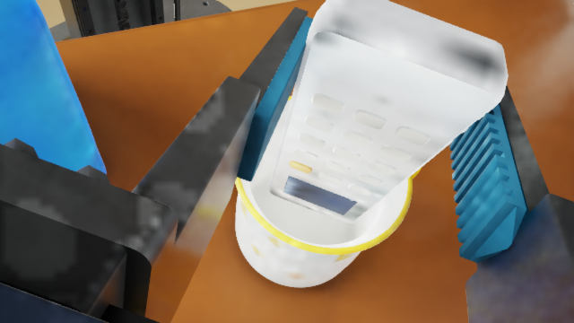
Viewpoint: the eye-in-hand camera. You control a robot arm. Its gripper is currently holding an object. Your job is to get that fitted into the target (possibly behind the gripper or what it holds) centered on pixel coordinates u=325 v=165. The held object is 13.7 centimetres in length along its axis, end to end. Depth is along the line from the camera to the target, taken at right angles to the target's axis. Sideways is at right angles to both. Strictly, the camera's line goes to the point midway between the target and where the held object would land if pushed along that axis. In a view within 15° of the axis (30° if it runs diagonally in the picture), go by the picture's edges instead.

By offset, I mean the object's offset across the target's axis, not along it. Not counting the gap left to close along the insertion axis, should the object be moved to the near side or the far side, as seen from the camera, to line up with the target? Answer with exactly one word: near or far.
far
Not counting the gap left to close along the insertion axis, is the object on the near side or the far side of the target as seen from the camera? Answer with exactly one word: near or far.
near
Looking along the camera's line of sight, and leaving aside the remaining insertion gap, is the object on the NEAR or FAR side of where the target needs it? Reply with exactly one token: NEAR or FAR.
NEAR
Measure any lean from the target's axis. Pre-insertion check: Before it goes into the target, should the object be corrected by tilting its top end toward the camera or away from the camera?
Its top end should be tilted 12.4° away from the camera.
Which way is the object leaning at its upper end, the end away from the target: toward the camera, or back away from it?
Toward the camera
